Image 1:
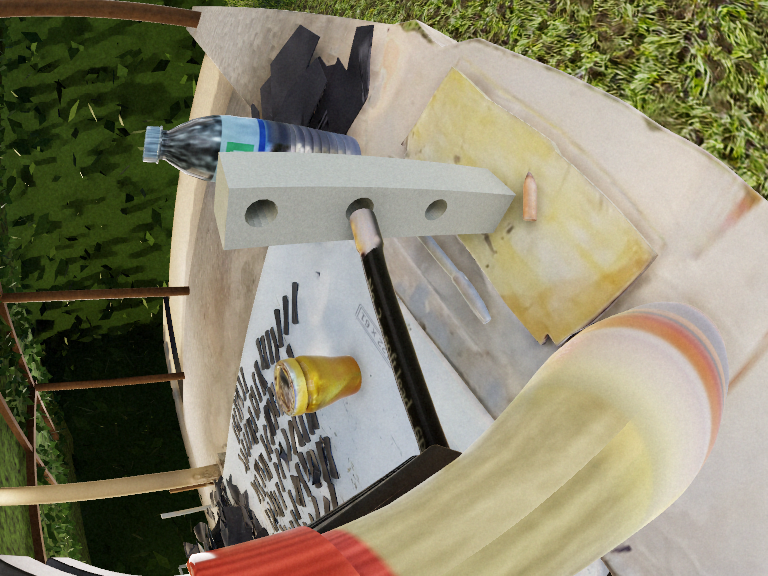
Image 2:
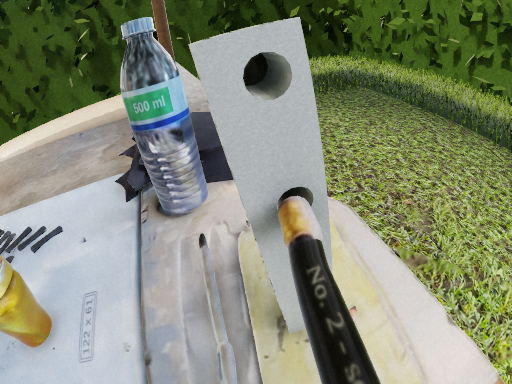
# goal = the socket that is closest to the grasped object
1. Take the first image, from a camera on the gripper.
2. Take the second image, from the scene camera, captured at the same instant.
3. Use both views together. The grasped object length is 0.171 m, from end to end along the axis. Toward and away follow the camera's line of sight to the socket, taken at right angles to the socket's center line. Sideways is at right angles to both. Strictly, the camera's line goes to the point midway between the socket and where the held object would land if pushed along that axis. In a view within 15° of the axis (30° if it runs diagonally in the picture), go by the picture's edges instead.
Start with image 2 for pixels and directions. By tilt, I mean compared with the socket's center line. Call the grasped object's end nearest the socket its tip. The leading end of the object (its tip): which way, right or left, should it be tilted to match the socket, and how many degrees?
Left, 4°
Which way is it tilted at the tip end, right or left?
right
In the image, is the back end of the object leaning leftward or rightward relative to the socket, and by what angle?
Leftward, 4°
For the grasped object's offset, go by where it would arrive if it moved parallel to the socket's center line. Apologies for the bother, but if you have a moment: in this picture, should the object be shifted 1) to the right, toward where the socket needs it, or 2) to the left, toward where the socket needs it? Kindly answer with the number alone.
1
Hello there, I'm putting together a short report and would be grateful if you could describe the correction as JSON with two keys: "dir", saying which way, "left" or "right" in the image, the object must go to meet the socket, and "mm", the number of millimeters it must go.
{"dir": "right", "mm": 2.0}
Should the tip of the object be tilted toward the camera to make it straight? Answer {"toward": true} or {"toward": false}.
{"toward": true}
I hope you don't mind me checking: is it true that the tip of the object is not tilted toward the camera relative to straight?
Yes
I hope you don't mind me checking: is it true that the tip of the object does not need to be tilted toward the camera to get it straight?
No
